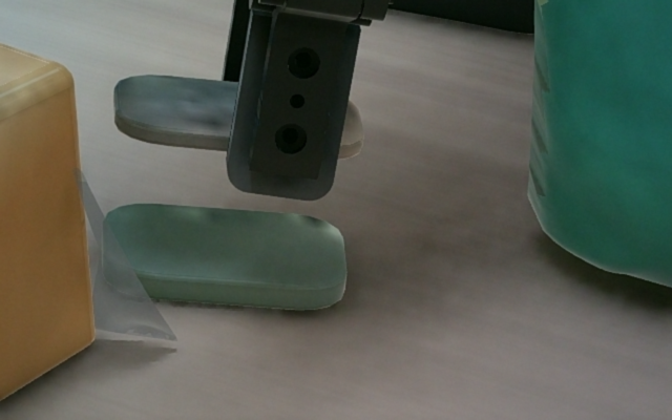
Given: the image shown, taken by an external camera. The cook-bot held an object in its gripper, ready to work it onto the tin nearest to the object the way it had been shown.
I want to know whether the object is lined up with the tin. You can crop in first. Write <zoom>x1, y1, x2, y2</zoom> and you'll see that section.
<zoom>0, 0, 400, 400</zoom>
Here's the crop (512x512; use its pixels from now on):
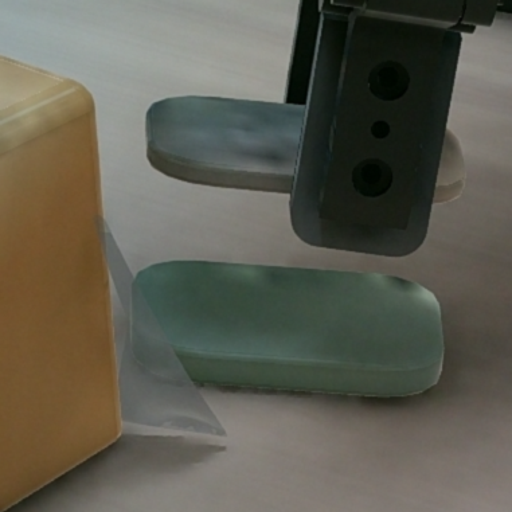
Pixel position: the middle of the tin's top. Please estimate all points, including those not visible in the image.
[288, 310]
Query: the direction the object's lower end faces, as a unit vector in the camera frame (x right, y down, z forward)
[-0.12, 0.94, 0.33]
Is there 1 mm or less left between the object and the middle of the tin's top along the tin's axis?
no
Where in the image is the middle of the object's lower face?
[304, 160]
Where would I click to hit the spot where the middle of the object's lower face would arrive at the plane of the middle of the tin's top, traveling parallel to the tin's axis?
[288, 311]
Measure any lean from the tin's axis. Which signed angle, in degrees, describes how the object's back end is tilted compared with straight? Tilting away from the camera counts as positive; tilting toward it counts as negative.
+4°
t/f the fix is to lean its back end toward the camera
true
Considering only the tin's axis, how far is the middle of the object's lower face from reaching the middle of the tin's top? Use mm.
28 mm
